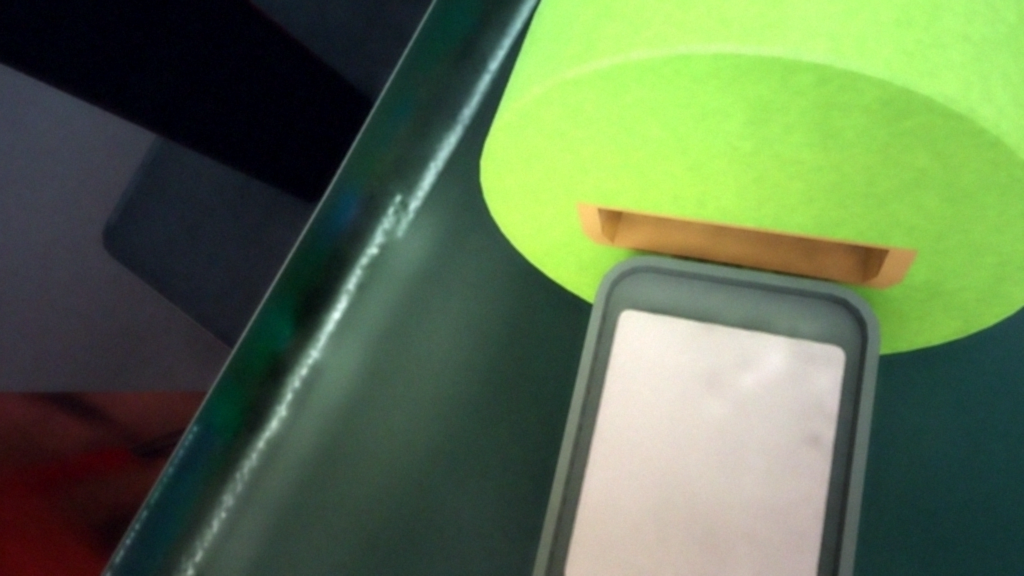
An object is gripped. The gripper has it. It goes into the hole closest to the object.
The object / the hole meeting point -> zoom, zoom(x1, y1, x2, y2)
zoom(520, 86, 1010, 576)
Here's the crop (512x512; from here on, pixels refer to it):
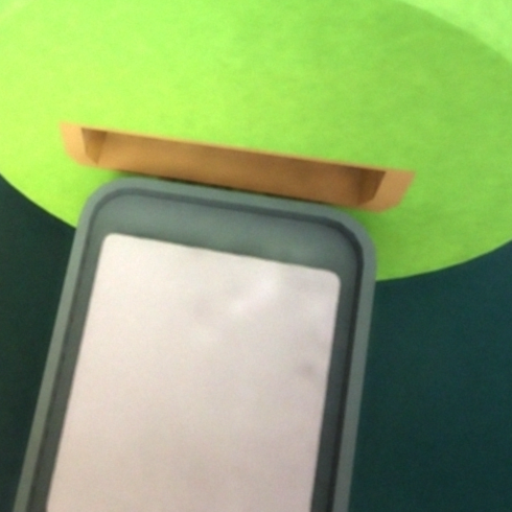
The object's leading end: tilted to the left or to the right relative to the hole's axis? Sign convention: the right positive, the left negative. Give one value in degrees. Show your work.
Leading end at (226, 201)
50 mm back along its center line: (177, 481)
If it were straight, that would be at (171, 476)
The difference has a component of 7.4 px to the right
At about 6.47 px/mm, that's 7.4 / 6.47 = 1.1 mm
Its tail end leans asin(1.1 / 50) = 1° that way, so its leading end points to the left
=> -1
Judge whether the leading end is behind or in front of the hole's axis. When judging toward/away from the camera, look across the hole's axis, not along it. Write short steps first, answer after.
Leading end at (226, 201), hole at (222, 167)
Gap along the axis ≈ 3.9 mm
Pushed straight in, it lands at (230, 182)
Its miss has a component of 13.7 px away from the viewer
Scale that way ≈ 2.75 px/mm
Offset = 13.7 / 2.75 = 5.0 mm
=> behind
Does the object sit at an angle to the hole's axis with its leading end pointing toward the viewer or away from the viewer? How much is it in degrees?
10° toward
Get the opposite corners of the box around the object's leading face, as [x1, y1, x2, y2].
[112, 173, 355, 228]
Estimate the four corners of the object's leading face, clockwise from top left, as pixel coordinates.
(112, 173), (355, 210), (342, 228), (117, 193)
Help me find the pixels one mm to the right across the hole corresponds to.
5.8
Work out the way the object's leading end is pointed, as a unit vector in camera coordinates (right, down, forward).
[0.24, -0.94, 0.24]
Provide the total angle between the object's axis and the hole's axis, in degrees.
10
